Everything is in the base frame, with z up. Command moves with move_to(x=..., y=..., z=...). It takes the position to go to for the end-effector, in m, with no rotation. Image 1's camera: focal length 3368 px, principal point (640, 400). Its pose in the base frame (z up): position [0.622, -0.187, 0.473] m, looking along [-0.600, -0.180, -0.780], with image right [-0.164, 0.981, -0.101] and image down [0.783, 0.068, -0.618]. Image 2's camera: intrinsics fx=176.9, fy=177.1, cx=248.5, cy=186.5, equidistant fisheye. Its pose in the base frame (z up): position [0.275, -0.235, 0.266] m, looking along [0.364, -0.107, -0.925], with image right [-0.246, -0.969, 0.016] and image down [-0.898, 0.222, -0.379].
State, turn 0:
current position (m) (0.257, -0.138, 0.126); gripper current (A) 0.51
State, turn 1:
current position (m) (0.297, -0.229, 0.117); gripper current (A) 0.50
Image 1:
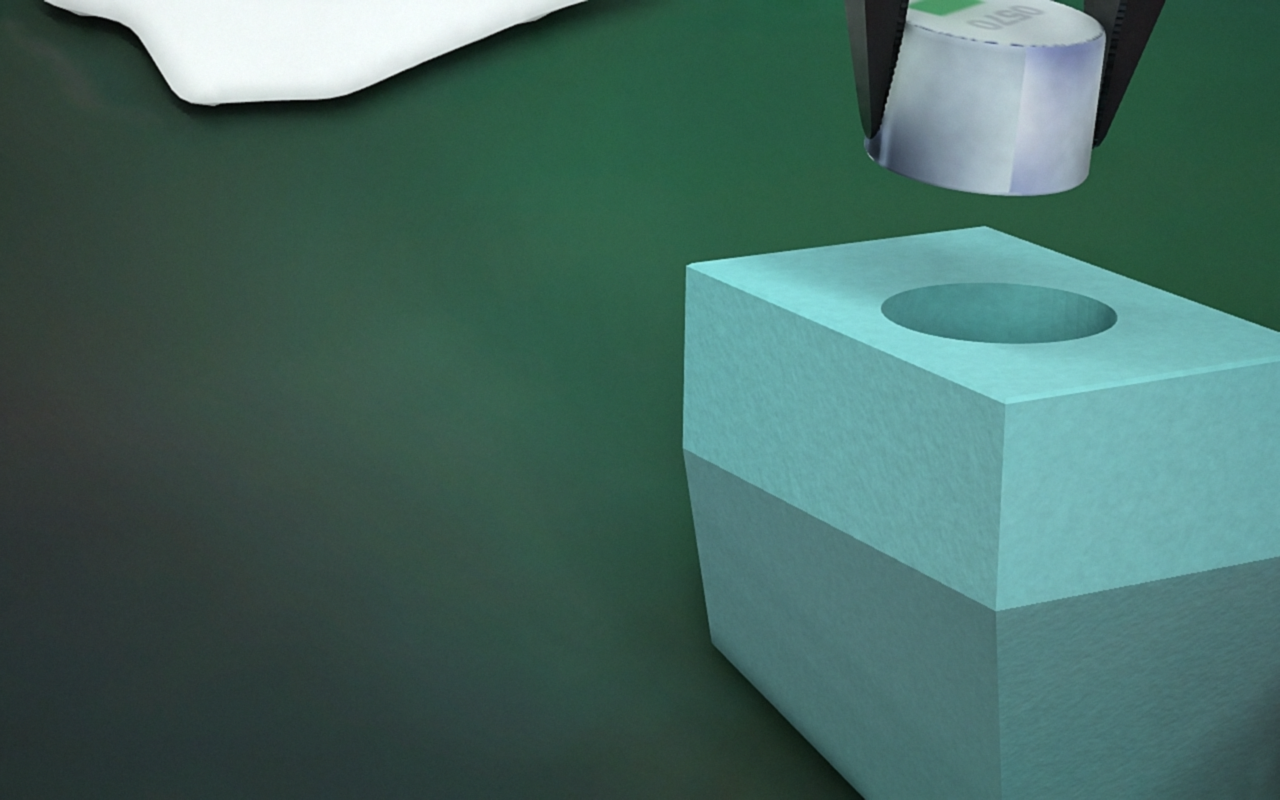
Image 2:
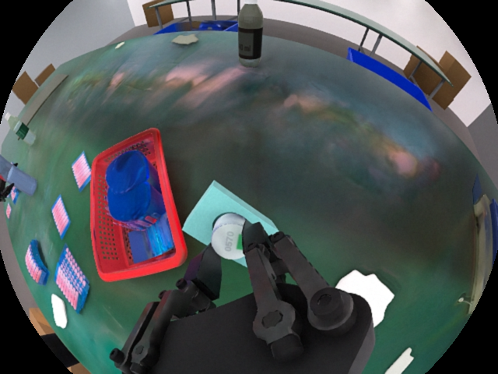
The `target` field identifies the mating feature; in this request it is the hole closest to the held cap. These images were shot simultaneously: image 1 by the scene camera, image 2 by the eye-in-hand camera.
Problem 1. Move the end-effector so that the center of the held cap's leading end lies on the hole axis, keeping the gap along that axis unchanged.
move_to(x=0.290, y=-0.225, z=0.112)
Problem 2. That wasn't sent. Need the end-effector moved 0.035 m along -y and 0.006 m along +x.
move_to(x=0.303, y=-0.264, z=0.117)
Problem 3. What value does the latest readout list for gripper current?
0.50 A
